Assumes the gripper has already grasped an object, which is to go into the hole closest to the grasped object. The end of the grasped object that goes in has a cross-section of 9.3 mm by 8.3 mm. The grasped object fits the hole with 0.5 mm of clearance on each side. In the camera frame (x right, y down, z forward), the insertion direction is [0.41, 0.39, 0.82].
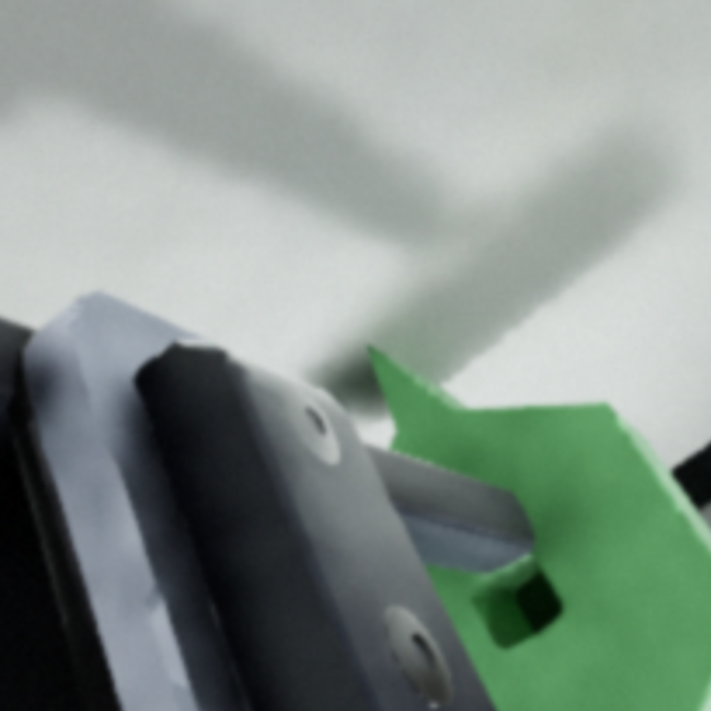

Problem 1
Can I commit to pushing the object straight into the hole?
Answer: Not yet. Tilt the object's tail end 6.9 degrees right and 2.1 degrees toward the bottom of the picture, pivoting on its leading end. Twist it 6.5 degrees counterclockwise, as seen from its tail end. Move the object 1 mm left and 7 mm toward the bottom of the picture. Then push it straight in.

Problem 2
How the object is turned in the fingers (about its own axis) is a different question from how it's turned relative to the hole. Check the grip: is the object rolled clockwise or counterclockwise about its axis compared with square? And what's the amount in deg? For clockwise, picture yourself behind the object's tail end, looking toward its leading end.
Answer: clockwise, 6.8 degrees
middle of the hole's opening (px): [514, 599]
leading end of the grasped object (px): [502, 533]
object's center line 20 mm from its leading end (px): [438, 516]
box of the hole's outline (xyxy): [470, 552, 562, 648]
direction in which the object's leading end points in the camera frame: [0.52, 0.40, 0.75]
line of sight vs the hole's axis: 12.9 degrees
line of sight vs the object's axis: 21.0 degrees

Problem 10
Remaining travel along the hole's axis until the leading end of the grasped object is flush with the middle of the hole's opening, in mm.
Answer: Unclear when looking along the axis: probably 0 to 12 mm. A side view would settle it.
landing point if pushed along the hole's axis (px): [515, 537]
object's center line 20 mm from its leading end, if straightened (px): [459, 522]
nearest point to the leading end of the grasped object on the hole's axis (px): [501, 599]
